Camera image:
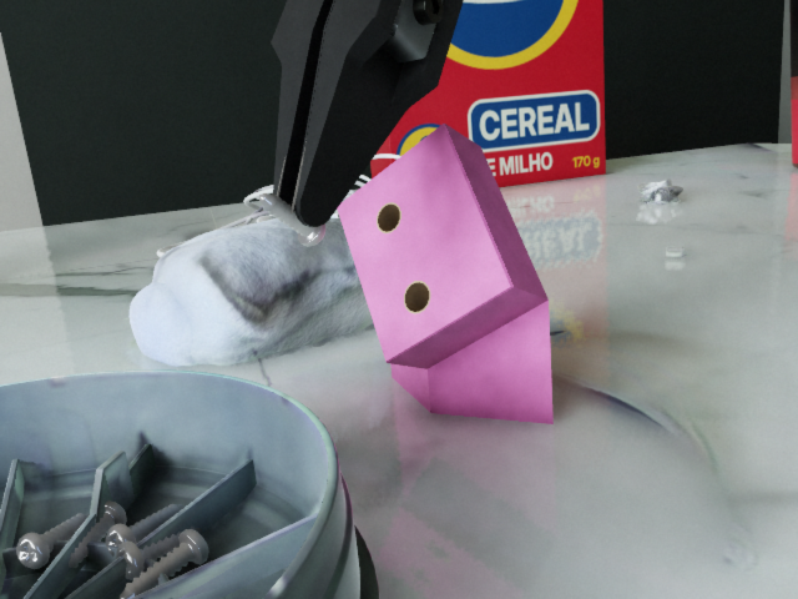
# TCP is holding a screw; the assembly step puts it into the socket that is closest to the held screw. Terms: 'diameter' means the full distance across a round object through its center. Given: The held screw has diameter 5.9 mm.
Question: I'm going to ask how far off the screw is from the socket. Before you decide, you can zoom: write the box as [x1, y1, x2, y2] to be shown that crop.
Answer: [250, 100, 540, 390]
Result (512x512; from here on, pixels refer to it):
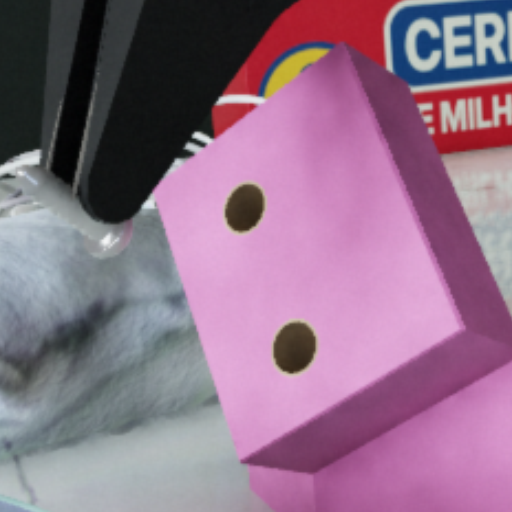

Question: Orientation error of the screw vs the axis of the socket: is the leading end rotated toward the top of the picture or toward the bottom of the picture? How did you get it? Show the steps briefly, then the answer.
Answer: Leading end at (116, 237)
10 mm back along its center line: (53, 194)
If it were straight, that would be at (47, 214)
The difference has a component of 21.2 px toward the top of the picture
At about 9.86 px/mm, that's 21.2 / 9.86 = 2.2 mm
Its back end leans asin(2.2 / 10) = 13° that way, so its leading end points toward the bottom of the picture
Final answer: Down

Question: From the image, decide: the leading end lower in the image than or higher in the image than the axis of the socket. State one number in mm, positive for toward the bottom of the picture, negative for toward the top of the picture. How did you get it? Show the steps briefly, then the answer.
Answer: Leading end at (116, 237), socket at (294, 347)
Gap along the axis ≈ 34.5 mm
Pushed straight in, it lands at (303, 300)
Its miss has a component of 47.4 px toward the top of the picture
Scale that way ≈ 7.74 px/mm
Offset = 47.4 / 7.74 = 6.1 mm
Final answer: -6.1
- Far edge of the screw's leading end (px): (98, 232)
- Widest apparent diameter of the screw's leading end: 55 px
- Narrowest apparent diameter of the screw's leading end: 36 px
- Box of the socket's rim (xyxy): [273, 321, 315, 373]
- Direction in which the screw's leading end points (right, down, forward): [0.55, 0.37, 0.75]
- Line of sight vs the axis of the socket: 38°
